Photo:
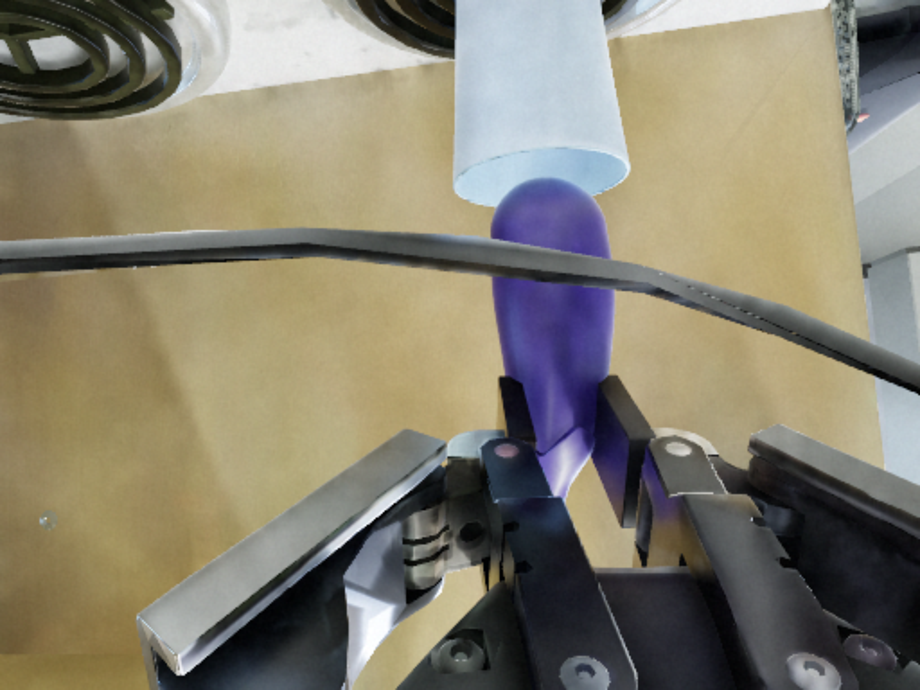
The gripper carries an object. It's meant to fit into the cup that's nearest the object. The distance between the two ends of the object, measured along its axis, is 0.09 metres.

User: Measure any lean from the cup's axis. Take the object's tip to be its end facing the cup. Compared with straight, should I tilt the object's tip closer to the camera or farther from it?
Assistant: Farther from the camera.
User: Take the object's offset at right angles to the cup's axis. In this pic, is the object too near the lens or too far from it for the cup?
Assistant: Too near
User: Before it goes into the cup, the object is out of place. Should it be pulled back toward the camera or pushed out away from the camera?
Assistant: Pushed out
